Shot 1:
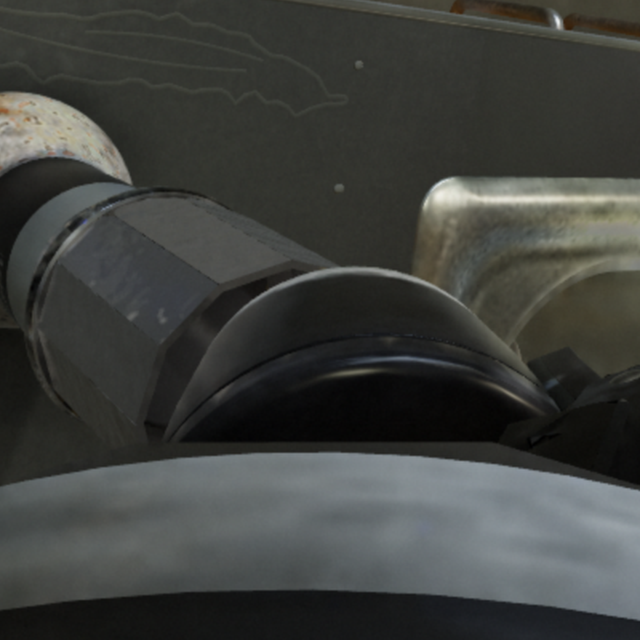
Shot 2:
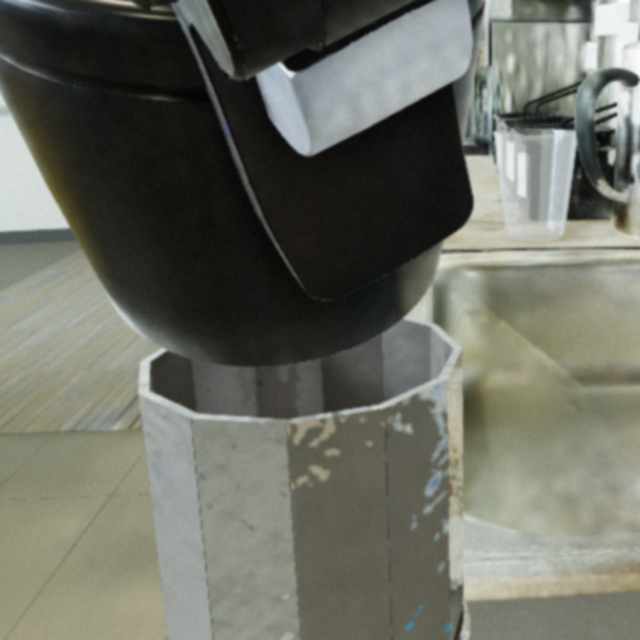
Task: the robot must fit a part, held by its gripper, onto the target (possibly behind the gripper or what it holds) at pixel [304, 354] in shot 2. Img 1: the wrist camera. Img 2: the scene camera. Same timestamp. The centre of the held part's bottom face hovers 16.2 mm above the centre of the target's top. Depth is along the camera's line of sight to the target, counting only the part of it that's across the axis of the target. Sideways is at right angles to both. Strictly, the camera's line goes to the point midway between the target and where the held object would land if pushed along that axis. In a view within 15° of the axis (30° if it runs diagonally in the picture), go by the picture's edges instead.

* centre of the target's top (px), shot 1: (279, 404)
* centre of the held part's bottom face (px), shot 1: (353, 419)
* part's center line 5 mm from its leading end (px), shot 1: (355, 433)
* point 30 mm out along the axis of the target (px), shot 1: (377, 478)
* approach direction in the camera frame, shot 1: [-0.57, -0.31, 0.76]
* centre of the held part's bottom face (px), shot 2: (280, 249)
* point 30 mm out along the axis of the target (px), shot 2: (292, 164)
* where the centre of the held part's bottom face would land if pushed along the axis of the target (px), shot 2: (287, 346)
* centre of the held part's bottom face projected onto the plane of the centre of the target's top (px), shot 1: (302, 384)

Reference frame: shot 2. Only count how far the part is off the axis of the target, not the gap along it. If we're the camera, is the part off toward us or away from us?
away from us

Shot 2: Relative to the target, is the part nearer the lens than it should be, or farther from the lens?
Farther

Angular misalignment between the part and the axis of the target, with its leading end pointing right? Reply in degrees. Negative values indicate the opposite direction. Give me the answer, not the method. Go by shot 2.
2.3

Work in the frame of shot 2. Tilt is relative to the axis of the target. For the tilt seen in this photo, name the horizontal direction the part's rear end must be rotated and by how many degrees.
Right, 2.3°

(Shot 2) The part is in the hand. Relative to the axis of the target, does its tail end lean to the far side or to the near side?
near side

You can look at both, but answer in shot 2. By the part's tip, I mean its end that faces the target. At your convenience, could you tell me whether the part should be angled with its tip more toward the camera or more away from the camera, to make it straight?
Toward

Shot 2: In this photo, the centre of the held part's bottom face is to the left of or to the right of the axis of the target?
left
